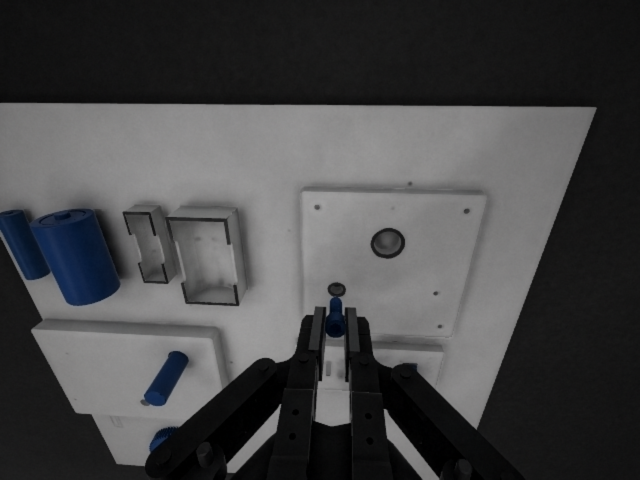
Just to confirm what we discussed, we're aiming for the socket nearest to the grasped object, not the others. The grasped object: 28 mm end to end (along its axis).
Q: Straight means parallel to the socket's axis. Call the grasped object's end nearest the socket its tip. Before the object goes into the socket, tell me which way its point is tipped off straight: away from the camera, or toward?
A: Away

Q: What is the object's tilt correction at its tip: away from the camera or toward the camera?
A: The tip needs 5.8° toward the camera.

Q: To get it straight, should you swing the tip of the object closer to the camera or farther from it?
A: closer
